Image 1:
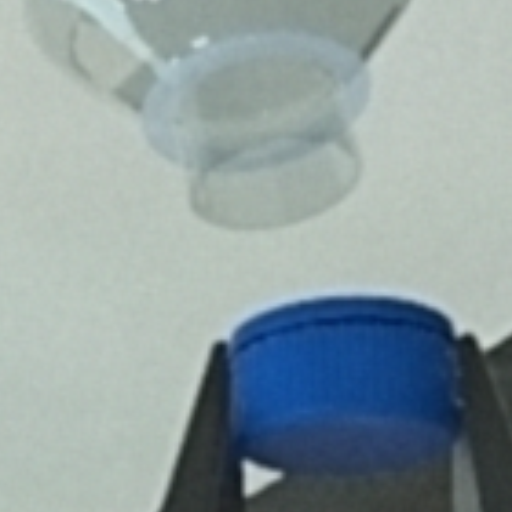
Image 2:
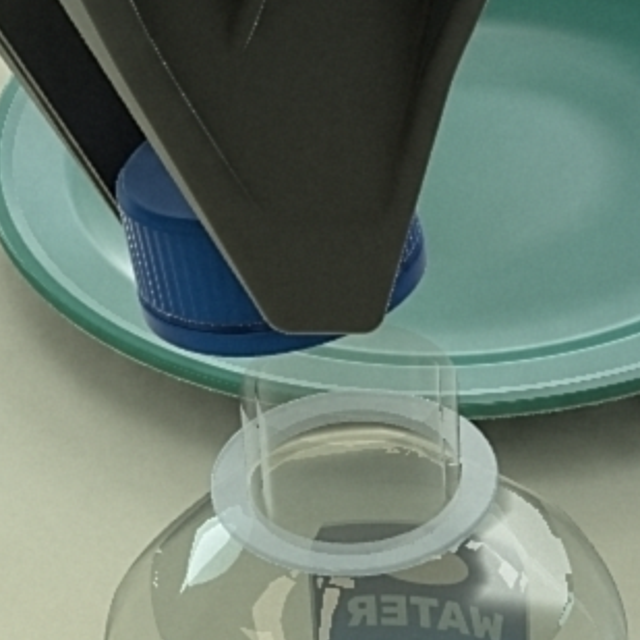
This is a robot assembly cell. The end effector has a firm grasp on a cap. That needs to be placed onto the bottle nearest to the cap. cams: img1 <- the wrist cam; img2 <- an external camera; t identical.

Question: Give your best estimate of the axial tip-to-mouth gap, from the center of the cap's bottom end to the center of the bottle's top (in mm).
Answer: 19.9 mm
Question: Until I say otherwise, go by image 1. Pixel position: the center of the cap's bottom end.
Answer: [341, 338]
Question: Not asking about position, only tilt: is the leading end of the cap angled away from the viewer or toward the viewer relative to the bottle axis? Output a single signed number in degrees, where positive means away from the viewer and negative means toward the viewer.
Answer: -3
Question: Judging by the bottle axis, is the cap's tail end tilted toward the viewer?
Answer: no
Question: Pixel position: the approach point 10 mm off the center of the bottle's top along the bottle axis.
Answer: [292, 248]
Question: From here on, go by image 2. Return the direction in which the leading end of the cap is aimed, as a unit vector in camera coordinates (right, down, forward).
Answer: [0.21, 0.85, 0.49]
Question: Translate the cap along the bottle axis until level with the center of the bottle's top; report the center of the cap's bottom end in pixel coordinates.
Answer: [295, 434]
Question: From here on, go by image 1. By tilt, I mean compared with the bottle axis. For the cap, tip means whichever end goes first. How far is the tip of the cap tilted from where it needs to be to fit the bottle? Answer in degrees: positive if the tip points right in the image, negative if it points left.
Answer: +10°
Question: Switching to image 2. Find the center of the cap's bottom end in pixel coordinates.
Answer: [284, 282]
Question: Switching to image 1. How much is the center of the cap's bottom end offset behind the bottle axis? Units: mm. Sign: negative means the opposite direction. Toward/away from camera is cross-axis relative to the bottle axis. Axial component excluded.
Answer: 9.3
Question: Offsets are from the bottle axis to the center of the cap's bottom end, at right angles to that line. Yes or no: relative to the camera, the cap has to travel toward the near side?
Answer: Yes
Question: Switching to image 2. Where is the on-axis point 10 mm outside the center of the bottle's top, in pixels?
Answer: [343, 311]
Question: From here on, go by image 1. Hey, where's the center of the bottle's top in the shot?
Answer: [276, 183]
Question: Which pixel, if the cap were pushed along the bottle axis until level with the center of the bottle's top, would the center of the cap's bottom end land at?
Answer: [309, 211]
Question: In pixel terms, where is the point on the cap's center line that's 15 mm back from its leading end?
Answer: [348, 447]
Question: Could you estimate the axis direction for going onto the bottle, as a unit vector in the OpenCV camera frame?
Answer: [-0.21, -0.90, 0.38]
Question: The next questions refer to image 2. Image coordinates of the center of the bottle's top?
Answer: [348, 385]
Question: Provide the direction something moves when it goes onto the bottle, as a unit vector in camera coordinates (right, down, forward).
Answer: [0.08, 0.80, 0.60]
